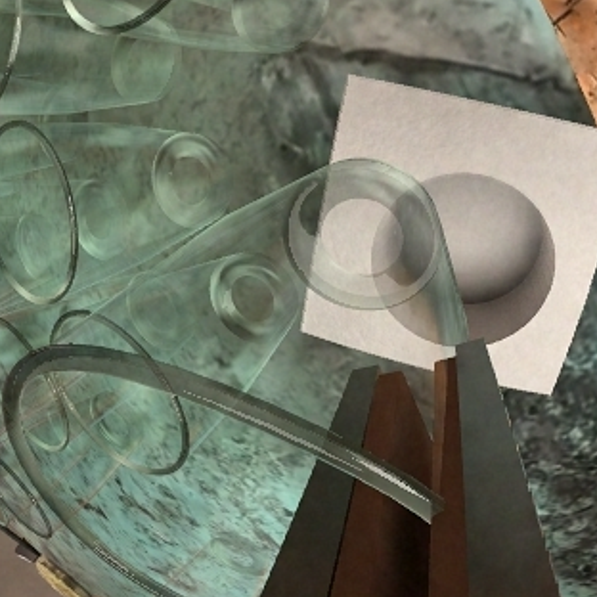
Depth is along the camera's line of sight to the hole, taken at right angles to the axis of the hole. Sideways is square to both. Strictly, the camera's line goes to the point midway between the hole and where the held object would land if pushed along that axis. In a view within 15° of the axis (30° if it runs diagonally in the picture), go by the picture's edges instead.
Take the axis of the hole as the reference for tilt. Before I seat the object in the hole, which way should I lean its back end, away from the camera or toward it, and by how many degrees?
Toward the camera, by 5 degrees.
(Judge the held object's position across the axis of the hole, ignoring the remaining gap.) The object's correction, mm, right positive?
31 mm
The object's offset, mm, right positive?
-31 mm
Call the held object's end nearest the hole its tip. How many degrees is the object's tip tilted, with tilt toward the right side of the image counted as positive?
-8°
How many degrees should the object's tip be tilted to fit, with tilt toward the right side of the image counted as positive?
8°
